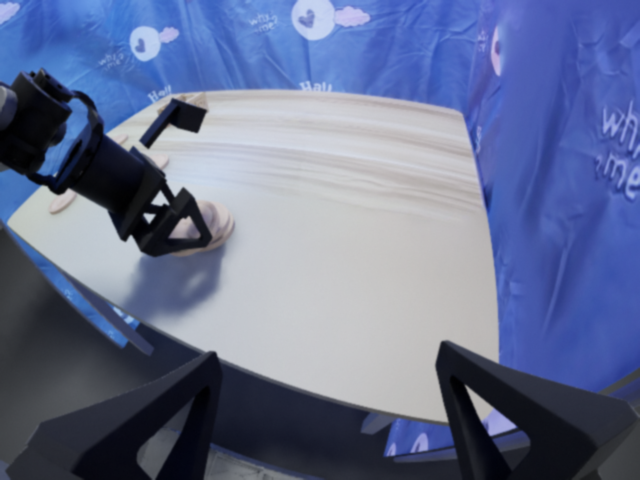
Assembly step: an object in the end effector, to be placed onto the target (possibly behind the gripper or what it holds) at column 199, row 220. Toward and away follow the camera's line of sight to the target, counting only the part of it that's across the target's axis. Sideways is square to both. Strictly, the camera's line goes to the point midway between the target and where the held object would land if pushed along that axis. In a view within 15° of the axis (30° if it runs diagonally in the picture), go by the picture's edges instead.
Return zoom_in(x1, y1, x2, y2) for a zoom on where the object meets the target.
zoom_in(120, 140, 280, 300)
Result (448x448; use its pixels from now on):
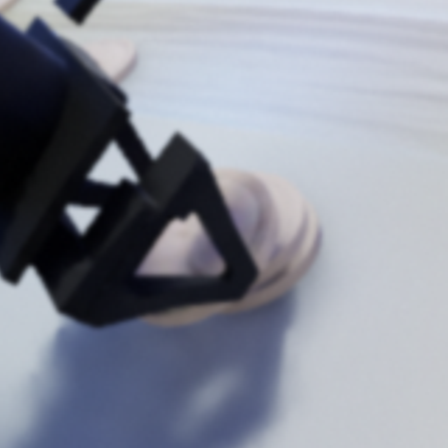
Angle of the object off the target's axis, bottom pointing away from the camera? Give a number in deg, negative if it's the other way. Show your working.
Bottom at [197, 249]
10 mm back along its center line: [187, 234]
If it were straight, that would be at [190, 232]
The difference has a component of 0.8 px towards the camera
At about 1.42 px/mm, that's 0.8 / 1.42 = 0.6 mm
Its top leans asin(0.6 / 10) = 3° that way, so its bottom points away from the camera
So: 3
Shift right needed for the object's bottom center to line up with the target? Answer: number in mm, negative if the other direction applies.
15.4
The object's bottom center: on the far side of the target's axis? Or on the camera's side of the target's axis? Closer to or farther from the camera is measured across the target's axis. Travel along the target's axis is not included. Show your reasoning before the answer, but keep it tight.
Bottom at [197, 249], target at [223, 224]
Gap along the axis ≈ 13.8 mm
Pushed straight on, it lands at [207, 272]
Its miss has a component of 36.8 px towards the camera
Scale that way ≈ 1.37 px/mm
Offset = 36.8 / 1.37 = 26.9 mm
So: Camera's side
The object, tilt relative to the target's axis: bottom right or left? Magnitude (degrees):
Right, 9°
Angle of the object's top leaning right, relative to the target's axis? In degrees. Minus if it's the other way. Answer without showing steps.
-9
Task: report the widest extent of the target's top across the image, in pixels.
166 px
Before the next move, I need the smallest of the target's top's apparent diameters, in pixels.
102 px
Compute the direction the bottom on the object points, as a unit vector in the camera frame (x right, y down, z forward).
[0.13, 0.58, 0.80]
